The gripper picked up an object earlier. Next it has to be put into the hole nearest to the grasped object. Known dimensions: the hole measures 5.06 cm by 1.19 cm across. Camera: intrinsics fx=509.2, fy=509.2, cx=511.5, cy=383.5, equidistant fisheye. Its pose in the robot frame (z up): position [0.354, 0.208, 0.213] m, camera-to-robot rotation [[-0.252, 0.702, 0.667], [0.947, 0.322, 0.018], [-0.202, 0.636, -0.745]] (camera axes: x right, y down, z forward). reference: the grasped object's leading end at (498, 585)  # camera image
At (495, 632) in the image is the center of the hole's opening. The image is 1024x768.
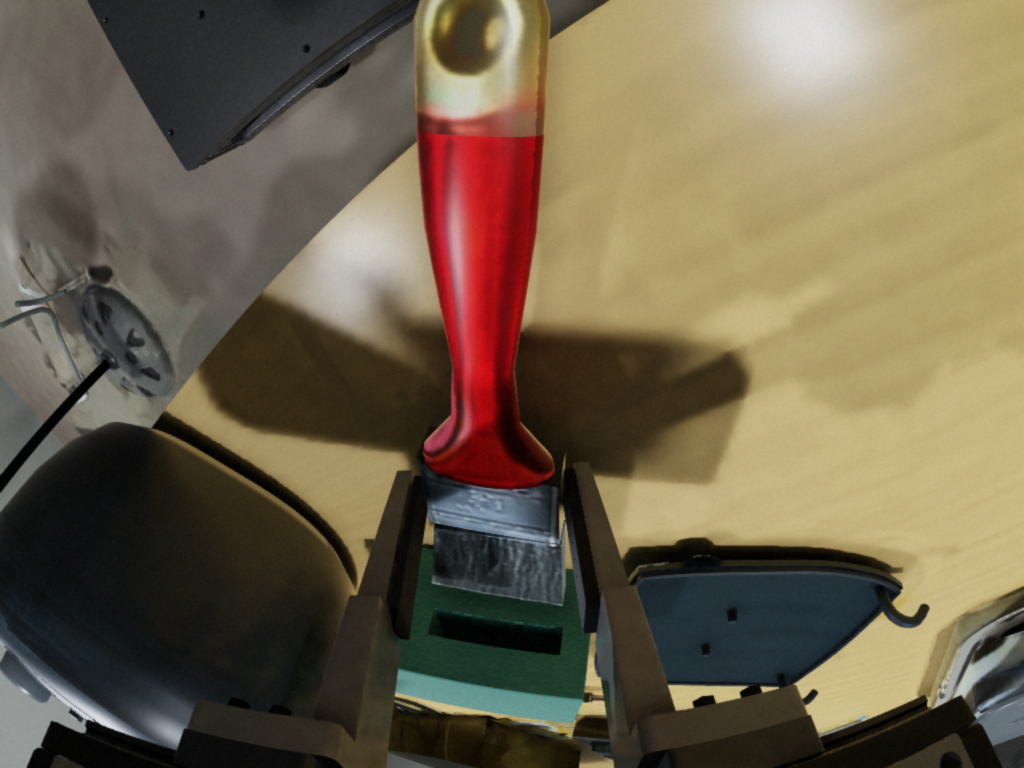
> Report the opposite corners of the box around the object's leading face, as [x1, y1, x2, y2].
[431, 562, 565, 606]

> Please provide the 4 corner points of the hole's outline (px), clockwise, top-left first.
(434, 607), (563, 627), (559, 655), (427, 634)

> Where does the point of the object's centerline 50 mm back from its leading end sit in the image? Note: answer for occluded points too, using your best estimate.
(491, 506)

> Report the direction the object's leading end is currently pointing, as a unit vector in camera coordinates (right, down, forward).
[0.02, 0.76, 0.65]

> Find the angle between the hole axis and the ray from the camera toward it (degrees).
21.9°

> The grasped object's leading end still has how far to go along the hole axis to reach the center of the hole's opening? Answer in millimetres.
18 mm

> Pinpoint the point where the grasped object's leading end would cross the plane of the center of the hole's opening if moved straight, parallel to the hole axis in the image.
(500, 605)

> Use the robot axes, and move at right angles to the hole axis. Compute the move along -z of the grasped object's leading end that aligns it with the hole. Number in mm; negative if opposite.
-12

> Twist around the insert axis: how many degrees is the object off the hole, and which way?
1.5°, clockwise

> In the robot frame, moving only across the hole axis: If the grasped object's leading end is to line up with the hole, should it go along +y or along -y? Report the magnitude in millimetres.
+y, 1 mm

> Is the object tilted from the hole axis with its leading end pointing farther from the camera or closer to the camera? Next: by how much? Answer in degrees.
farther, 0.5°

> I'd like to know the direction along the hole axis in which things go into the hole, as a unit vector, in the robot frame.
[0.96, 0.27, 0.00]

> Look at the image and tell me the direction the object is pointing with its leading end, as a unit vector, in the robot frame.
[0.96, 0.27, -0.01]

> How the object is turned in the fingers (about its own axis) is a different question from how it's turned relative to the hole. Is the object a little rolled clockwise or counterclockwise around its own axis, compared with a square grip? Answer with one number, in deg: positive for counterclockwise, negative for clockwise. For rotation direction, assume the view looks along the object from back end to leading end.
-13.2

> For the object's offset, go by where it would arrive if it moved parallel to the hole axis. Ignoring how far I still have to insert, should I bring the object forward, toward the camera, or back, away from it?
I should bring it forward.

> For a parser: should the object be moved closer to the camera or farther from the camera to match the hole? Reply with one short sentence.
It should be moved closer to the camera.
